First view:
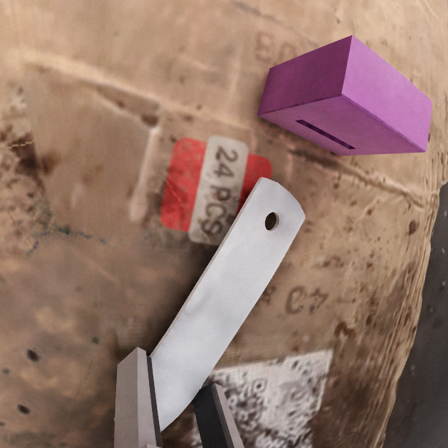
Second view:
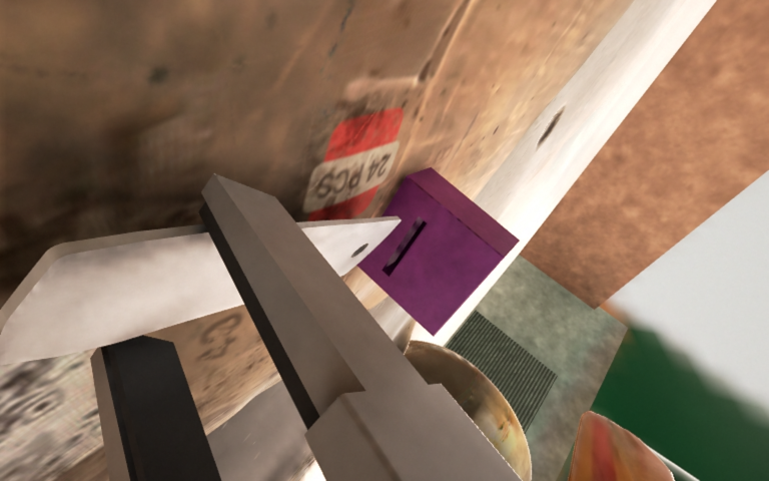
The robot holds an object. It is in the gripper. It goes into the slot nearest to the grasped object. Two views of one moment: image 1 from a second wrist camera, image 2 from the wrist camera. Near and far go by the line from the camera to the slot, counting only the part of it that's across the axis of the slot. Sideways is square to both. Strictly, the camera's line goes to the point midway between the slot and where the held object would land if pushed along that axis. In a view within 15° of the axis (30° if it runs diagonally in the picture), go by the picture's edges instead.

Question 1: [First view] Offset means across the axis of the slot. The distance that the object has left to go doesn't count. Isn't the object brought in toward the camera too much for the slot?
Yes

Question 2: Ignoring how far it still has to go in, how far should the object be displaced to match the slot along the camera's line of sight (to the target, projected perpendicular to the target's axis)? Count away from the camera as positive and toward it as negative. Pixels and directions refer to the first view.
+4.2 mm
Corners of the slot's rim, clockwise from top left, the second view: (418, 216), (427, 223), (389, 276), (381, 270)
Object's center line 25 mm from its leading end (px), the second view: (345, 251)
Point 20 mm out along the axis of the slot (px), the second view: (380, 262)
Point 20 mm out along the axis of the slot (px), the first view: (317, 177)
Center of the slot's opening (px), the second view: (403, 247)

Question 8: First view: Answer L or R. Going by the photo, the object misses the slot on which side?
L
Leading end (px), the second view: (373, 246)
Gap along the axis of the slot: 3.05 cm
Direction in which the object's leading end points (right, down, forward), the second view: [0.36, -0.06, 0.93]
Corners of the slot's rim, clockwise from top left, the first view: (294, 120), (302, 119), (356, 148), (349, 149)
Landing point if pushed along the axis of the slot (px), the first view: (305, 126)
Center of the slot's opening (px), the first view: (327, 135)
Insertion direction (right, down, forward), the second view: [0.52, -0.29, 0.81]
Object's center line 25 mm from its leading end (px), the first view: (259, 242)
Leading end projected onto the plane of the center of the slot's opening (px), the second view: (409, 226)

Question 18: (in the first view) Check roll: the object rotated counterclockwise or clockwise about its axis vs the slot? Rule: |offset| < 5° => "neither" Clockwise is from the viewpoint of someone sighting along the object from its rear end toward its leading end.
Clockwise

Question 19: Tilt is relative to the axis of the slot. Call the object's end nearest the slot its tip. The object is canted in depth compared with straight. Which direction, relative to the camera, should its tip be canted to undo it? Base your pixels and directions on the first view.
Toward the camera

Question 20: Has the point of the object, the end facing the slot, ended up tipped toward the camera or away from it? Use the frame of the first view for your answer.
Away from it
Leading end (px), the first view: (288, 192)

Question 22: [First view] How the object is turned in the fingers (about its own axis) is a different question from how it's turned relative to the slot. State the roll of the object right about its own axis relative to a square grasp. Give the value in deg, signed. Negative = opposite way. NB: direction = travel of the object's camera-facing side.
7
